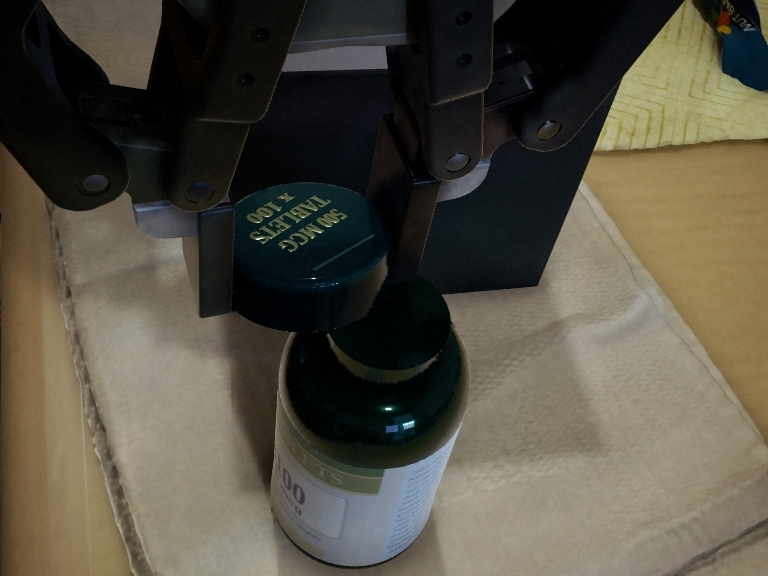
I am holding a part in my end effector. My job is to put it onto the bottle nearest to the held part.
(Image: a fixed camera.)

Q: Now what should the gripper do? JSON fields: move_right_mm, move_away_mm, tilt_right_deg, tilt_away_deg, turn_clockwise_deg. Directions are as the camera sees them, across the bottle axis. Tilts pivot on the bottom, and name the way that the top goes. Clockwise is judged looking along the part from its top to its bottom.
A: {"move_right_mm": 20.5, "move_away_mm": -2.9, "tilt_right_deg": 6, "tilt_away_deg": -12, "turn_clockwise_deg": 0}
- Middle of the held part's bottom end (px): [306, 276]
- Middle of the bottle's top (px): [388, 315]
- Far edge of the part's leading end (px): [318, 227]
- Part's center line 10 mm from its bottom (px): [305, 242]
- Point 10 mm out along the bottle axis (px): [393, 290]
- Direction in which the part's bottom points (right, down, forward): [-0.03, 0.77, 0.64]
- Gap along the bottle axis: 6.6 mm
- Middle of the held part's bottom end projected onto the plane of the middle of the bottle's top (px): [304, 293]
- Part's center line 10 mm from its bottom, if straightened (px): [308, 249]
